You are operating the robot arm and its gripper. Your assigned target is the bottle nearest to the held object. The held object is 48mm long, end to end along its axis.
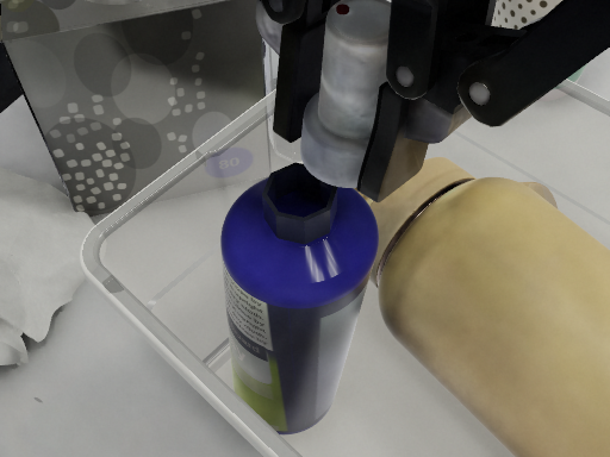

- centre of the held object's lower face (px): [348, 151]
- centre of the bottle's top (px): [299, 190]
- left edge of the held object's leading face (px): [299, 150]
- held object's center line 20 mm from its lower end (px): [352, 101]
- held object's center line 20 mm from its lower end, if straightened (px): [350, 101]
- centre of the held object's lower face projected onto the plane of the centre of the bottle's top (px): [346, 178]

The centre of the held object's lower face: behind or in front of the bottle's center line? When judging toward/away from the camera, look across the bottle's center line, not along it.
behind

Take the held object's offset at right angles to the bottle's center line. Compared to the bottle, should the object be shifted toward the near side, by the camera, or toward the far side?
Toward the near side, 5.1 mm.

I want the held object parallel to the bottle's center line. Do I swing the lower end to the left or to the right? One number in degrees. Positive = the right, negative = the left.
1

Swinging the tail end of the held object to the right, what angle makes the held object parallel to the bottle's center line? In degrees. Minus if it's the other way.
-1

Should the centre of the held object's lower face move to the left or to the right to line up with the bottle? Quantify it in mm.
14.1 mm left

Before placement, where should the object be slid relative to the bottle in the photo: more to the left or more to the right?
It should be slid more to the left.
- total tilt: 2°
